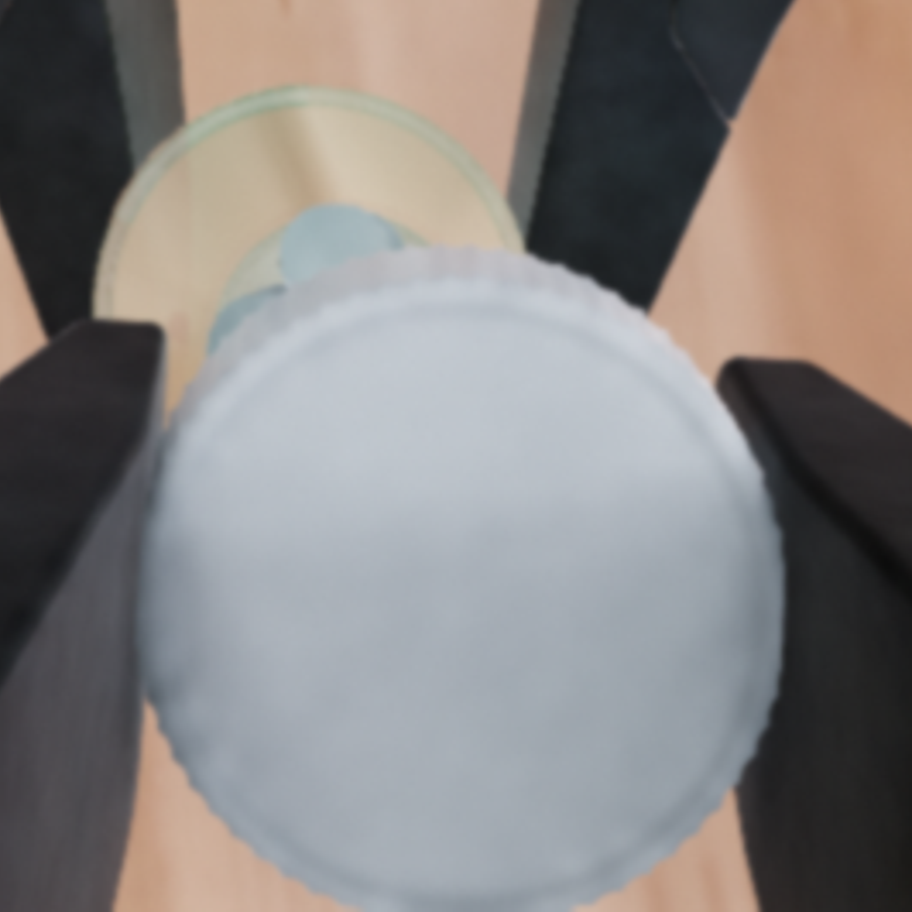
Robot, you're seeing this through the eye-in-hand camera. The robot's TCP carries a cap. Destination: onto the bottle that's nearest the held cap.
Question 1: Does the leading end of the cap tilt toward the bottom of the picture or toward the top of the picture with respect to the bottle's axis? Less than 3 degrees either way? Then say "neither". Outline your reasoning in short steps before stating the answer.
Leading end at (448, 551)
10 mm back along its center line: (465, 638)
If it were straight, that would be at (454, 562)
The difference has a component of 76.7 px toward the bottom of the picture
At about 27.71 px/mm, that's 76.7 / 27.71 = 2.8 mm
Its back end leans asin(2.8 / 10) = 16° that way, so its leading end points toward the top of the picture
=> up

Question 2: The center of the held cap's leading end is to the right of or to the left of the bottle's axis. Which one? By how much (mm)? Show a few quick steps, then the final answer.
Leading end at (448, 551), bottle at (311, 305)
Gap along the axis ≈ 18.3 mm
Pushed straight on, it lands at (439, 534)
Its miss has a component of 123.1 px to the right
Scale that way ≈ 19.75 px/mm
Offset = 123.1 / 19.75 = 6.2 mm
=> right, 6.2 mm

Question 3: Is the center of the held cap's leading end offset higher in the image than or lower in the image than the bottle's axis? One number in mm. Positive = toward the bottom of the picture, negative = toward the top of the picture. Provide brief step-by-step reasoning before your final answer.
Leading end at (448, 551), bottle at (311, 305)
Gap along the axis ≈ 18.3 mm
Pushed straight on, it lands at (439, 534)
Its miss has a component of 228.9 px toward the bottom of the picture
Scale that way ≈ 20.37 px/mm
Offset = 228.9 / 20.37 = 11.2 mm
=> 11.2
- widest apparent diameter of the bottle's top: 454 px
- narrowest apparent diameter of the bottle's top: 438 px
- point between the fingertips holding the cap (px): (431, 461)
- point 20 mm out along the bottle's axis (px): (296, 279)
